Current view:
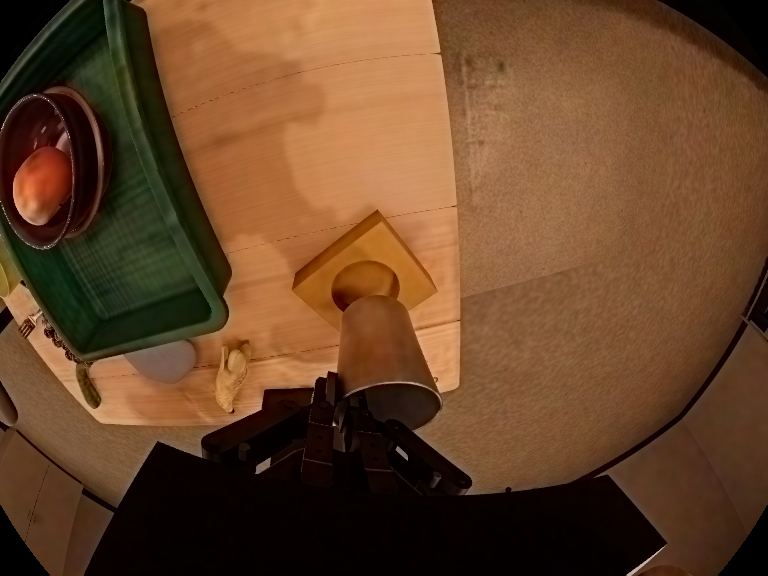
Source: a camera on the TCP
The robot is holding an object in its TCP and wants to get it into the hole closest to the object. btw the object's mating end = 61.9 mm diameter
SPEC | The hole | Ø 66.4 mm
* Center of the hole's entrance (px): (365, 290)
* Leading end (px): (374, 321)
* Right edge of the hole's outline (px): (399, 285)
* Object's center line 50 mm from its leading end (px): (380, 364)
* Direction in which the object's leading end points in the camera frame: [-0.11, -0.58, 0.81]
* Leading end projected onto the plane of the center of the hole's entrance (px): (370, 297)
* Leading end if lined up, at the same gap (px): (369, 314)
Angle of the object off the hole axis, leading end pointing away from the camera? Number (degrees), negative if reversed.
-2
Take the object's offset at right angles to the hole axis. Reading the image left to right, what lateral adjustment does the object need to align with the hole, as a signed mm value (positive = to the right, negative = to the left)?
-4 mm
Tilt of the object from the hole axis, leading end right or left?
Right
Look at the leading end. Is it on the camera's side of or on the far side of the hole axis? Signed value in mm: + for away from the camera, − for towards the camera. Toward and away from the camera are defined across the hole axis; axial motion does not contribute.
+8
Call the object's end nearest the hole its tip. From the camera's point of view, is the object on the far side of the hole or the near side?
The far side
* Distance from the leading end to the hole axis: 9 mm
